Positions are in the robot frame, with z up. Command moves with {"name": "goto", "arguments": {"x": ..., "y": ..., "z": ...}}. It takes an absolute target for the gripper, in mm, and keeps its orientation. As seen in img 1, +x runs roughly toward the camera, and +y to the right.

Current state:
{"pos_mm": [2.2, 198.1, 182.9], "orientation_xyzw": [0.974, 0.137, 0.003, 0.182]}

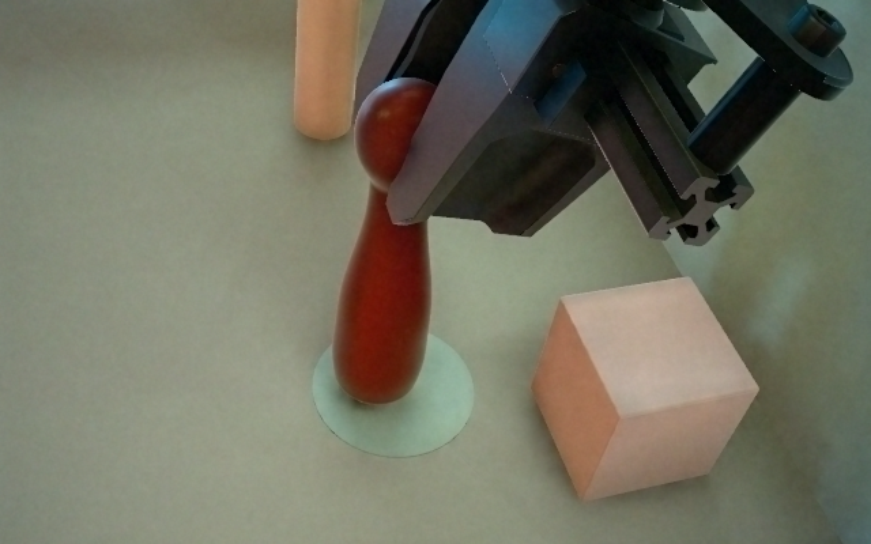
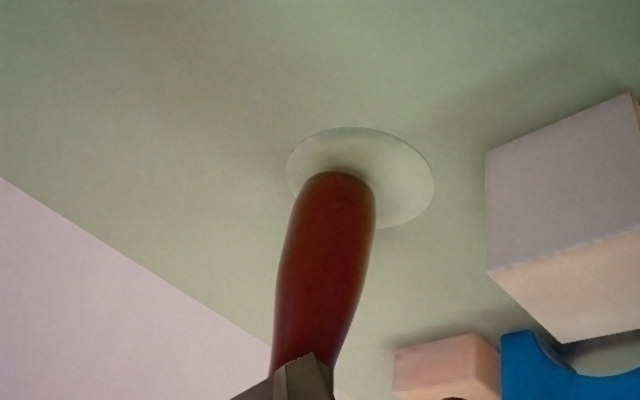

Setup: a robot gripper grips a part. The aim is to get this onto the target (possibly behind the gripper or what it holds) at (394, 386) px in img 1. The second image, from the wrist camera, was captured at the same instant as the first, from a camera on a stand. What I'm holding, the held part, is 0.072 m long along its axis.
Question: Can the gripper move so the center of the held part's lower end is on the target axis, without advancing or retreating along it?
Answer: {"name": "goto", "arguments": {"x": 2.9, "y": 202.3, "z": 182.9}}
